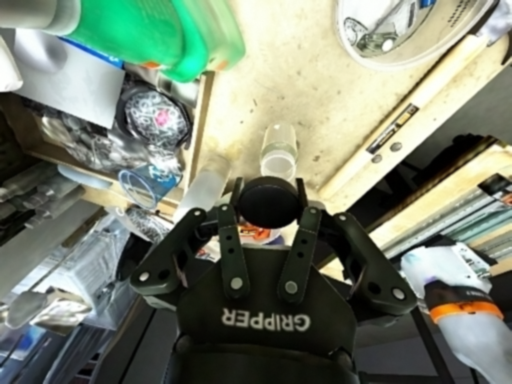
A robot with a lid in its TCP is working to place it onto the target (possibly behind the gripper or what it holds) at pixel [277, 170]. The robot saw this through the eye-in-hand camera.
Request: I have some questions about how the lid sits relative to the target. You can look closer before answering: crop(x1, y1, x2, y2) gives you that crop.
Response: crop(190, 110, 340, 260)
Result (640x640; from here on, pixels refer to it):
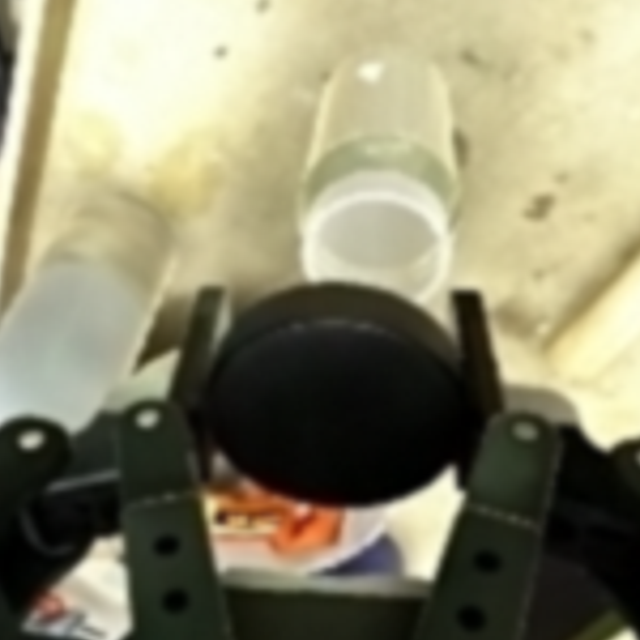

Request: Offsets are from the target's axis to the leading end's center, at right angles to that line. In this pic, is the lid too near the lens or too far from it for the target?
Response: Too near

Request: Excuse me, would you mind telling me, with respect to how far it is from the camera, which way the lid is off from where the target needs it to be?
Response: Too near the camera

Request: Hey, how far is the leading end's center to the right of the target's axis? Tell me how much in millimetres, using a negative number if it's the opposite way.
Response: -6.2

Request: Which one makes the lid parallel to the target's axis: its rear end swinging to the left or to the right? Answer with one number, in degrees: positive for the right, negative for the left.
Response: -0.6

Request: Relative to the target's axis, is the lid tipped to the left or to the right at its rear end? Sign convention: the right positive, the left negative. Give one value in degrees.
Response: 0.6
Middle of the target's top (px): (375, 257)
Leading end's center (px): (337, 384)
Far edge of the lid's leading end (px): (332, 470)
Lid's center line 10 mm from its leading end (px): (334, 419)
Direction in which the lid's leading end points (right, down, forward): [0.11, -0.63, 0.77]
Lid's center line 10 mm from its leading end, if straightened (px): (334, 420)
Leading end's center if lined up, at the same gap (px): (364, 435)
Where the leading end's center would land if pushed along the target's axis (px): (355, 212)
